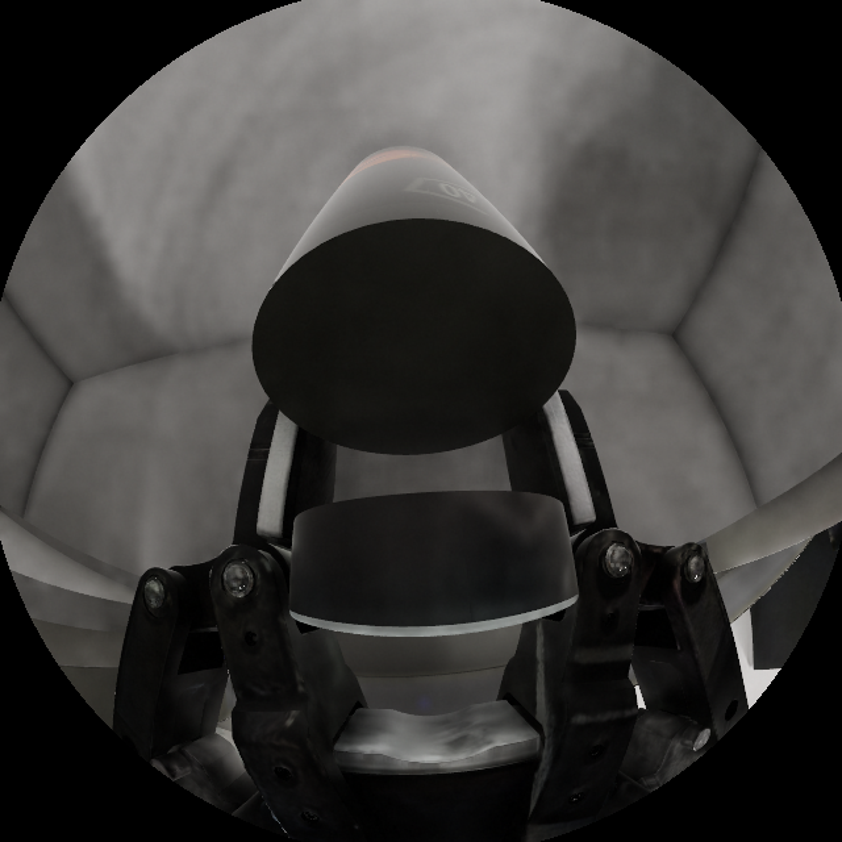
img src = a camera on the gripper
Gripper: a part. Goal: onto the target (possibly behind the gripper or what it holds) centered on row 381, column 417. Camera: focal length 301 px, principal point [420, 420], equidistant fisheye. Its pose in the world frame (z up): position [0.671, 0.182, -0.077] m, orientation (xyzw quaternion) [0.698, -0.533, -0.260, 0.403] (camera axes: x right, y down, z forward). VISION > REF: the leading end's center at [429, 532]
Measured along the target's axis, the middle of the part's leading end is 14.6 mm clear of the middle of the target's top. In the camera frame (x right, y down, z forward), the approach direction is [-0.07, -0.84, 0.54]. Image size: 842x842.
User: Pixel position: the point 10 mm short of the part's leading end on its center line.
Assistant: [433, 596]

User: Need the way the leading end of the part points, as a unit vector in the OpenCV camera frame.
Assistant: [-0.04, -0.85, 0.53]

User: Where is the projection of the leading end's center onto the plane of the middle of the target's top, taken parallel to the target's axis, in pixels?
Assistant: [423, 448]

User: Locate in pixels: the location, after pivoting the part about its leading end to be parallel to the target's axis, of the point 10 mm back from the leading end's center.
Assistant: [434, 596]

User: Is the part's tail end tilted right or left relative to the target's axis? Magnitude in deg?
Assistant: left, 1°

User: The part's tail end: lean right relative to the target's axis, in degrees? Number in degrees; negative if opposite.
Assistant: -1

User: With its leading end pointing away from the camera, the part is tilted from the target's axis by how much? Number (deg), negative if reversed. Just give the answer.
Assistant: -1

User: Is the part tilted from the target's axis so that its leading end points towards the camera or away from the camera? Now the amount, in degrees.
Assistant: towards, 1°

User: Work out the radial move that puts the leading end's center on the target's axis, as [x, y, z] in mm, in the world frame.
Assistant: [16.9, 6.2, 0.0]

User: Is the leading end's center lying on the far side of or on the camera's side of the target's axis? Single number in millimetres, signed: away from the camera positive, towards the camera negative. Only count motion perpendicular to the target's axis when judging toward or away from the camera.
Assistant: 18

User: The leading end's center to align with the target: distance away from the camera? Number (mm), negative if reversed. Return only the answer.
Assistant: -18

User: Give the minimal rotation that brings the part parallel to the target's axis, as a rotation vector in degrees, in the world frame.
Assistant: [1, 1, 0]

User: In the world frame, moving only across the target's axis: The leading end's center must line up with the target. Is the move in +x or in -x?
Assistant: +x

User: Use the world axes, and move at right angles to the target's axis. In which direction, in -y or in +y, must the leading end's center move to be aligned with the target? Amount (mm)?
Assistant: +y, 6 mm
